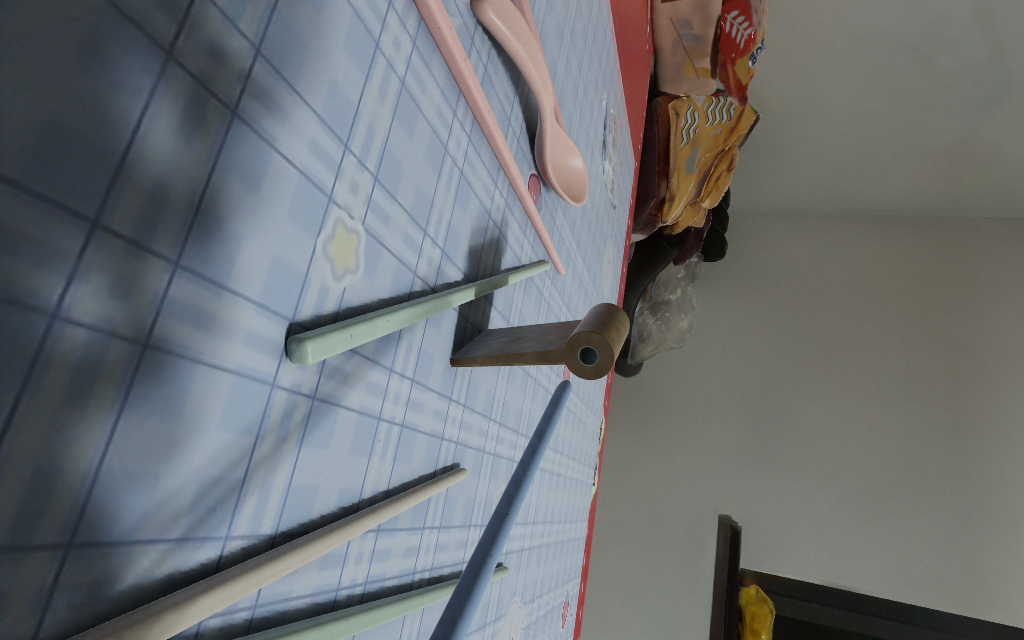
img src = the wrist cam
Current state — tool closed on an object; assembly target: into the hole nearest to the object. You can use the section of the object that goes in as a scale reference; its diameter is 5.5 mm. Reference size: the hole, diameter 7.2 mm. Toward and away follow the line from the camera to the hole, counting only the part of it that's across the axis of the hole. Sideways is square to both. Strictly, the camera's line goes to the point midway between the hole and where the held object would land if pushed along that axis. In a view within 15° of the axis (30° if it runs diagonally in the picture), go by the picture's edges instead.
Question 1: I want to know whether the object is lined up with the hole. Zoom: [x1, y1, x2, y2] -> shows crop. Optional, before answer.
[530, 320, 650, 440]
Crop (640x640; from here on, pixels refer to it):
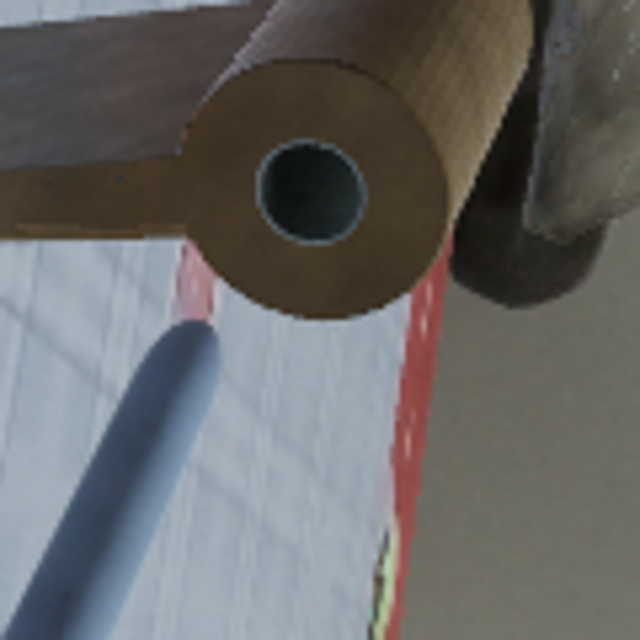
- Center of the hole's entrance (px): x=310, y=192
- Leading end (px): x=202, y=327
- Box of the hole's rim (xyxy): [259, 144, 361, 240]
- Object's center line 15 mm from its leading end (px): x=136, y=467
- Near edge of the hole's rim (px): x=335, y=152
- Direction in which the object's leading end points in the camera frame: [0.34, -0.47, 0.81]
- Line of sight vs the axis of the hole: 24.2 degrees
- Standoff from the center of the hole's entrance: 22.9 mm
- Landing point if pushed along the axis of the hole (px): x=280, y=200
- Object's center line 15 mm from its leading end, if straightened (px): x=141, y=426
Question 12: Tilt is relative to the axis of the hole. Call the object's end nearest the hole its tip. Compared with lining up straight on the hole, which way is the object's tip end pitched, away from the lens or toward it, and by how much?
Toward the lens, 10.3°
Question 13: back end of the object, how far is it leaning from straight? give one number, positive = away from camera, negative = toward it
+10.3°
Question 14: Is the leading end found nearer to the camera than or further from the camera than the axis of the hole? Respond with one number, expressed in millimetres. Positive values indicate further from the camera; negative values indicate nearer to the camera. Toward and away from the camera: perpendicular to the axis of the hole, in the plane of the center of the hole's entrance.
1.7
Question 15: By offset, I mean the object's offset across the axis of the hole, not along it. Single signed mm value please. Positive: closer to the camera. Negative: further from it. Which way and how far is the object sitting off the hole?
-1.7
